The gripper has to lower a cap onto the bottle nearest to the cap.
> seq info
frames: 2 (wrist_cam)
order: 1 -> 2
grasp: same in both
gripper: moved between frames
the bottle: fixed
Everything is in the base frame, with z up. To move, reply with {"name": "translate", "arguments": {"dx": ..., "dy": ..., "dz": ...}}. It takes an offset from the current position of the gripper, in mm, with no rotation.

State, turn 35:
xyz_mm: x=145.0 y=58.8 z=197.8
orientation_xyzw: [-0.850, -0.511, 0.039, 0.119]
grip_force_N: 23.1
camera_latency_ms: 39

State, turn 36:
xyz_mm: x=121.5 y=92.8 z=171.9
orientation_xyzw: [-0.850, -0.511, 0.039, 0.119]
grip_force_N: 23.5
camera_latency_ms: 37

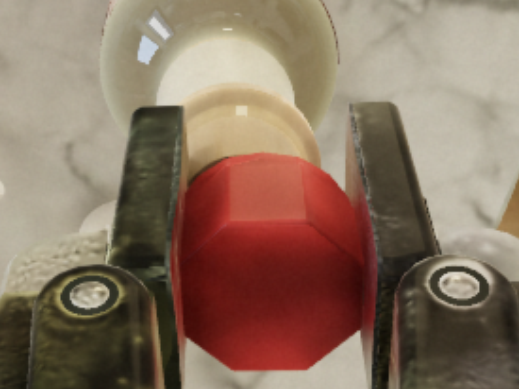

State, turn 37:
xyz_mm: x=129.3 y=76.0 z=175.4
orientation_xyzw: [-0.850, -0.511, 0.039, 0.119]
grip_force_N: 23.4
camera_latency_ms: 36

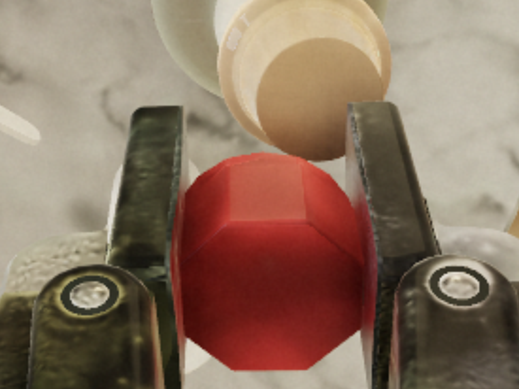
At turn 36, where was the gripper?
x=121.5 y=92.8 z=171.9
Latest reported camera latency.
36 ms
